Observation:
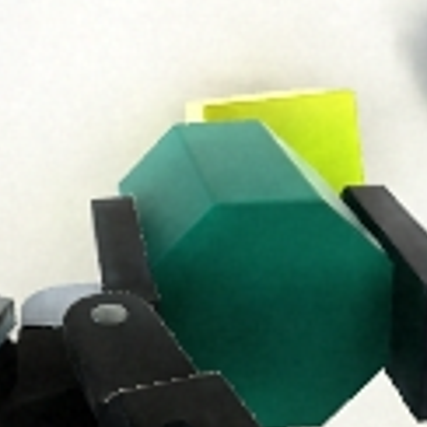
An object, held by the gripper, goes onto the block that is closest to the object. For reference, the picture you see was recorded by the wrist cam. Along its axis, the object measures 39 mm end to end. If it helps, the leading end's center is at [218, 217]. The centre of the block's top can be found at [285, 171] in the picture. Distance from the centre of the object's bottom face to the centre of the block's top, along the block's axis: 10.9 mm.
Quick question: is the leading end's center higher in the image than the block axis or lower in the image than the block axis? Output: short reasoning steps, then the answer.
Leading end at [218, 217], block at [285, 171]
Gap along the axis ≈ 10.9 mm
Pushed straight on, it lands at [213, 210]
Its miss has a component of 39.8 px toward the bottom of the picture
Scale that way ≈ 5.07 px/mm
Offset = 39.8 / 5.07 = 7.9 mm
Final answer: Lower

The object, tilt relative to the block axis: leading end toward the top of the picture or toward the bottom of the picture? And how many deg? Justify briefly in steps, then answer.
Leading end at [218, 217]
30 mm back along its center line: [256, 291]
If it were straight, that would be at [236, 242]
The difference has a component of 49.7 px toward the bottom of the picture
At about 6.39 px/mm, that's 49.7 / 6.39 = 7.8 mm
Its back end leans asin(7.8 / 30) = 15° that way, so its leading end points toward the top of the picture
Final answer: Up, 15°

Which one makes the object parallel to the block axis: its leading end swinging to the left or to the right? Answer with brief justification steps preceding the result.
Leading end at [218, 217]
30 mm back along its center line: [256, 291]
If it were straight, that would be at [236, 242]
The difference has a component of 21.0 px to the right
At about 6.52 px/mm, that's 21.0 / 6.52 = 3.2 mm
Its back end leans asin(3.2 / 30) = 6° that way, so its leading end points to the left
Final answer: Right

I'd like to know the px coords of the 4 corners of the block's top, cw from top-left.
[200, 104], [356, 88], [372, 238], [216, 252]

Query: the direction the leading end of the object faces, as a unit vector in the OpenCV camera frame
[-0.01, -0.27, 0.96]

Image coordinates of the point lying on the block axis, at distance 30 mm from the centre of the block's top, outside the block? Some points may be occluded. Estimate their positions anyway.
[314, 186]
